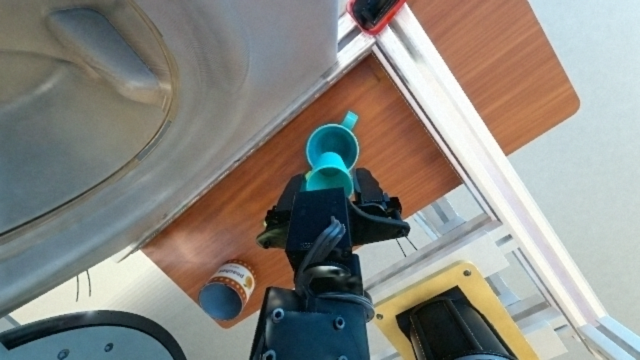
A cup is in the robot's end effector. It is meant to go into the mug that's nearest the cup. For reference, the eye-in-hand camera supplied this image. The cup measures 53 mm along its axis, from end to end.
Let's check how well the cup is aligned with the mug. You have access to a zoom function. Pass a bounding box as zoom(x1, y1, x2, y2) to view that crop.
zoom(250, 70, 390, 210)
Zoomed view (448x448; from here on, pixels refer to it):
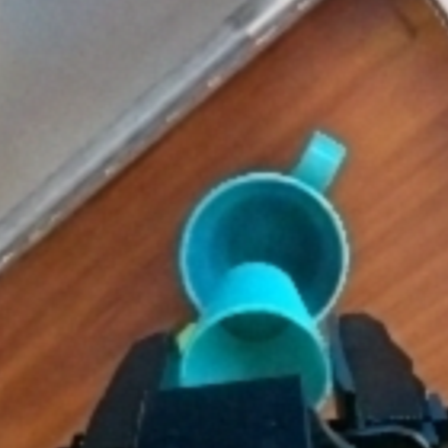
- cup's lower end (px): (255, 303)
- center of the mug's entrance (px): (262, 260)
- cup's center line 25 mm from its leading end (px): (255, 333)
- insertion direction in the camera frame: [0.08, -0.24, 0.97]
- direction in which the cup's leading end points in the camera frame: [0.04, -0.44, 0.90]
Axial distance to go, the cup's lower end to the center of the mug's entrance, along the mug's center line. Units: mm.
Hard to tell from nearly end-on: about 0 to 10 mm. A side view would help.
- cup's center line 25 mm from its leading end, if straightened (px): (252, 316)
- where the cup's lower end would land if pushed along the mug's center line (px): (255, 300)
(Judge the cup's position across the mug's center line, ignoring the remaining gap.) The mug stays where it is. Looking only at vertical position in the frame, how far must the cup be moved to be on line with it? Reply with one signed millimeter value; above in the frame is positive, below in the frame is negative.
+14.2 mm
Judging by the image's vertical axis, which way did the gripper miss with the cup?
Down
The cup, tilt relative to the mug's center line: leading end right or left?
left
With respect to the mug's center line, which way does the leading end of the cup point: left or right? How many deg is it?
2 degrees left
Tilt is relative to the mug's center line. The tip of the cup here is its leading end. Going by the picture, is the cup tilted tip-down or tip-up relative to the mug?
tip-up
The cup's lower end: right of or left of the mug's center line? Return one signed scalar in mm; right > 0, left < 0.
-2.3
